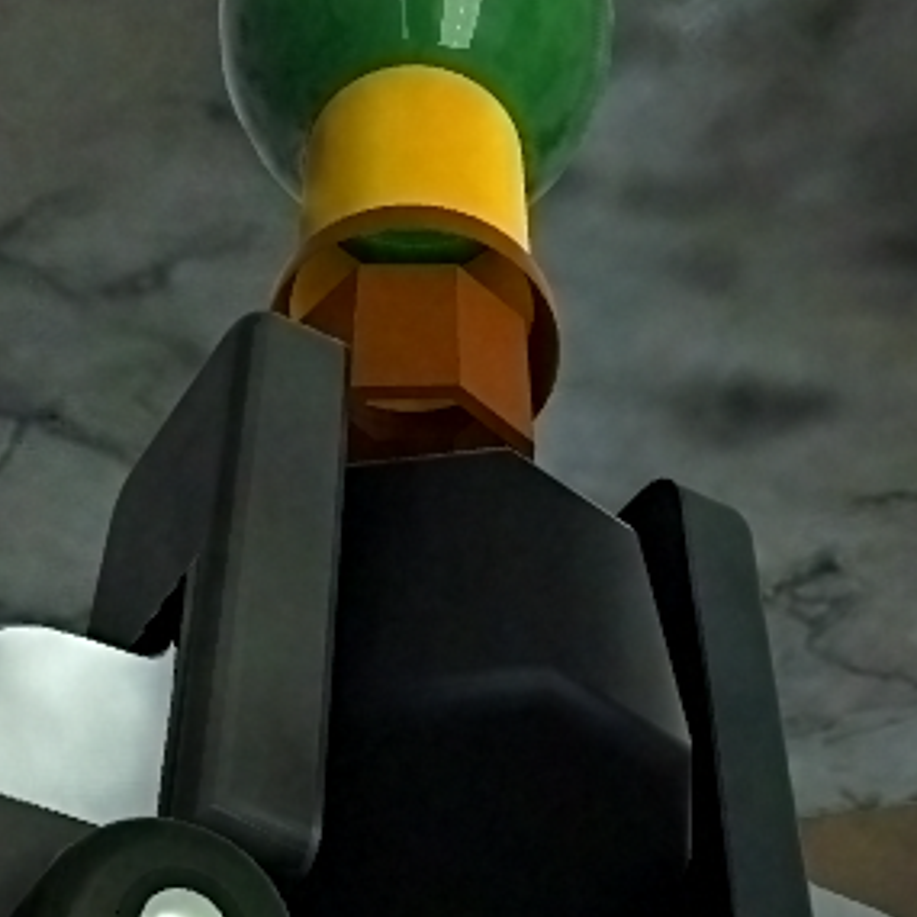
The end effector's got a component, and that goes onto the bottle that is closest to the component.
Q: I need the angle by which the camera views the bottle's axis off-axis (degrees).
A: 39.0°

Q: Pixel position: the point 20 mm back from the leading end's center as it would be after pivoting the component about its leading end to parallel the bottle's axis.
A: (439, 850)

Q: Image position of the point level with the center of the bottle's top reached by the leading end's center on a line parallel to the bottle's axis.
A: (437, 350)

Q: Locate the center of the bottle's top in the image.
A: (409, 487)

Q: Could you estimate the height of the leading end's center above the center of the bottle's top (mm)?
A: 28.2 mm

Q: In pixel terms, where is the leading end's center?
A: (438, 599)

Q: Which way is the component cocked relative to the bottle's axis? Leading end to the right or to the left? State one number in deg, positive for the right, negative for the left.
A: -3.9

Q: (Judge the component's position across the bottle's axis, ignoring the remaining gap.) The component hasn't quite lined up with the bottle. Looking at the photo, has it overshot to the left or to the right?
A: It has overshot to the right.

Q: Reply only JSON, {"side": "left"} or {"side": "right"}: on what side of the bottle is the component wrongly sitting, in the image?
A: {"side": "right"}

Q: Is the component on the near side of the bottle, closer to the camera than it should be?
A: Yes
